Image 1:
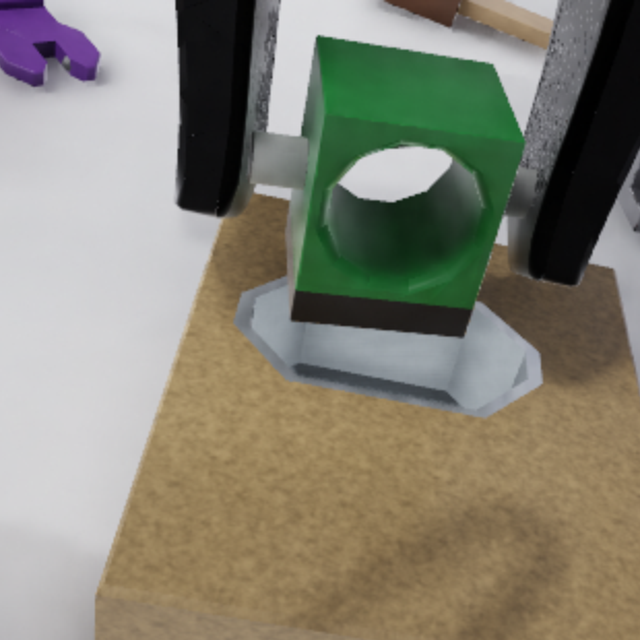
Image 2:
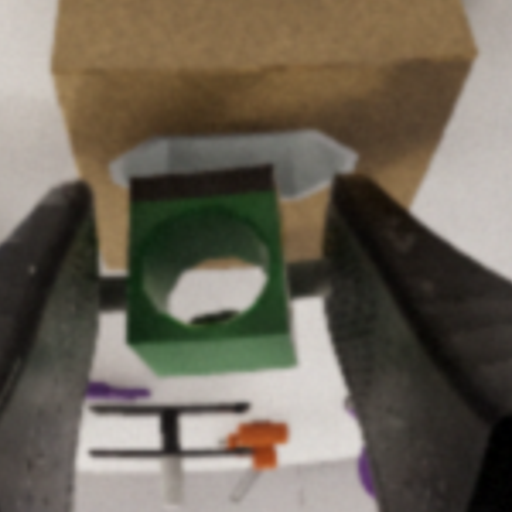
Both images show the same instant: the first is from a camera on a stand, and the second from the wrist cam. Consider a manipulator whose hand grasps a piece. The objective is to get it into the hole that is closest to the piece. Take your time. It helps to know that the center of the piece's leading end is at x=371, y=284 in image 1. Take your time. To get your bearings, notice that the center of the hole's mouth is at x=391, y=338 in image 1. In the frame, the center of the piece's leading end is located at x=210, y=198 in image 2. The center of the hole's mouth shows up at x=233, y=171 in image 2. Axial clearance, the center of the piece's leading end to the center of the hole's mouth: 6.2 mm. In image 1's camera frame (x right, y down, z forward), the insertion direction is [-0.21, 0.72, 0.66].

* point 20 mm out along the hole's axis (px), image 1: x=426, y=209
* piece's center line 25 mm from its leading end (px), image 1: x=412, y=105
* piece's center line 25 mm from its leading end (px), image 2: x=217, y=343
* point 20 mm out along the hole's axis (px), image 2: x=241, y=280
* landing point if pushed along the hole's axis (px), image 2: x=209, y=165
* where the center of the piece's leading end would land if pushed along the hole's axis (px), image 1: x=362, y=321
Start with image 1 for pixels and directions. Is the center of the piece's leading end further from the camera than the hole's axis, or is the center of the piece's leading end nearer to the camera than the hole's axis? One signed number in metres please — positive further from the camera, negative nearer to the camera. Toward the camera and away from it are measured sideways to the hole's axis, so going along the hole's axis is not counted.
0.0020
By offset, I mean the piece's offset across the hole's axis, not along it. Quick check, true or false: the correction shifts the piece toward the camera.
True
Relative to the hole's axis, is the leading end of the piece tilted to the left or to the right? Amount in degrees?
0°
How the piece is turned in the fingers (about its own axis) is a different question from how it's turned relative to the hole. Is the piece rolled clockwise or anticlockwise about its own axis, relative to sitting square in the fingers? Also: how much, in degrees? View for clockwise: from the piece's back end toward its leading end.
anticlockwise, 9°
